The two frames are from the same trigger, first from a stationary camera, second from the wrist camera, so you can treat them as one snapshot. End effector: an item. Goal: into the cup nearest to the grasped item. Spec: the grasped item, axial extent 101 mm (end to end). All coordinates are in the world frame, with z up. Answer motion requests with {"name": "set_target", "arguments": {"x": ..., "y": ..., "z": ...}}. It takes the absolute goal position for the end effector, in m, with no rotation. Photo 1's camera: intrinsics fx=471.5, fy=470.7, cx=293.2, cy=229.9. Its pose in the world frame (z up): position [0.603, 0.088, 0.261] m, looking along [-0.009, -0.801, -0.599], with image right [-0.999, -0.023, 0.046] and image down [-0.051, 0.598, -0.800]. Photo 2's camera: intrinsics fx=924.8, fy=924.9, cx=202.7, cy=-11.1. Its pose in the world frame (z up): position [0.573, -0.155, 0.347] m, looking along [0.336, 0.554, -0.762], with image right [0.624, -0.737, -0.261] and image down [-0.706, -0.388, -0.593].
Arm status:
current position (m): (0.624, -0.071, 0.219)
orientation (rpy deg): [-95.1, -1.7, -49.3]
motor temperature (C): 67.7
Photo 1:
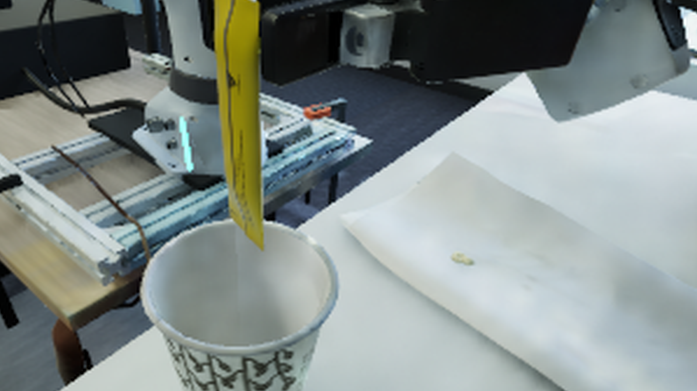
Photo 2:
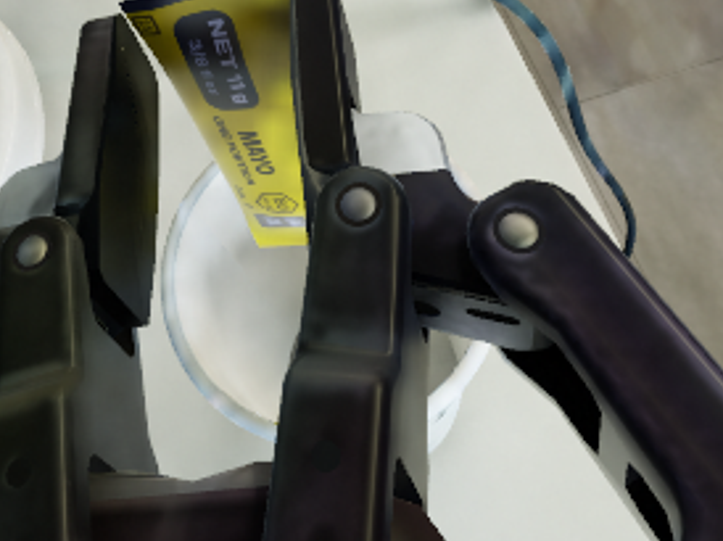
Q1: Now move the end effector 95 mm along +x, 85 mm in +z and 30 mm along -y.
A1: {"name": "set_target", "arguments": {"x": 0.719, "y": -0.101, "z": 0.304}}
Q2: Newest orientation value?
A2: [-95.1, -1.7, -49.3]
